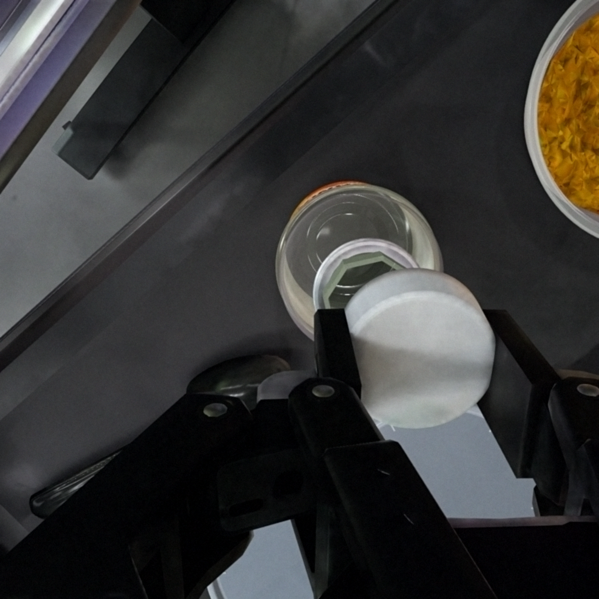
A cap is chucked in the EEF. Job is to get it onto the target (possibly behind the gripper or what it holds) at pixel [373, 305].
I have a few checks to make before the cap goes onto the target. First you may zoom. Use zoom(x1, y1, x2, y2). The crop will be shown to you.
zoom(260, 220, 550, 510)
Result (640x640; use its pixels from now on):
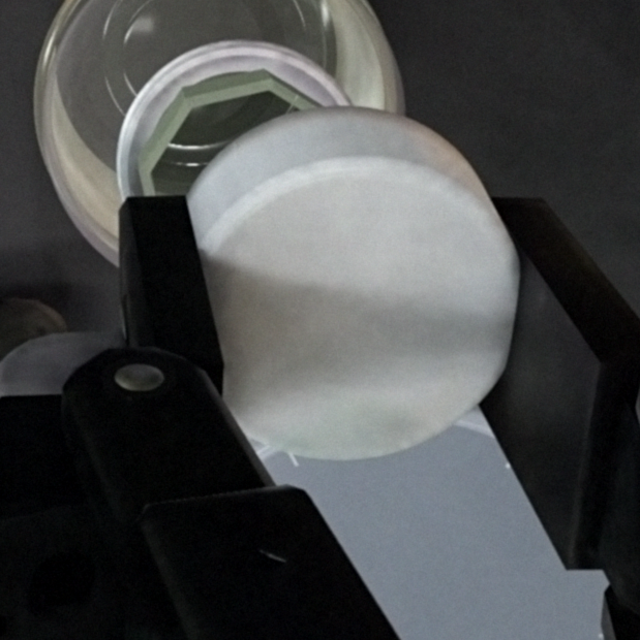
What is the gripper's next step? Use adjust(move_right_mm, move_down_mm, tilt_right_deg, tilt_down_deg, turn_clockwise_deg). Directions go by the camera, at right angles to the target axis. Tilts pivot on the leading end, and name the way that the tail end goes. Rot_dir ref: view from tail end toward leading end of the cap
adjust(-5.2, 0.6, -1, -12, 0)
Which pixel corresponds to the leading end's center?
[331, 255]
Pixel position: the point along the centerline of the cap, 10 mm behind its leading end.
[346, 300]
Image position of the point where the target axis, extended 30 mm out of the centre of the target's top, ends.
[275, 245]
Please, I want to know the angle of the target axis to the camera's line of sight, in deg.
13°
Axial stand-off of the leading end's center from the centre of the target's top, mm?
Unclear from nearly end-on: about 20 to 41 mm. A look from the side would settle it.
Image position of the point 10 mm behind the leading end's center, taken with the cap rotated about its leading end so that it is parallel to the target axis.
[346, 279]
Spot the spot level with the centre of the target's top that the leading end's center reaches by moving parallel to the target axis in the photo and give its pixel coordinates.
[291, 185]
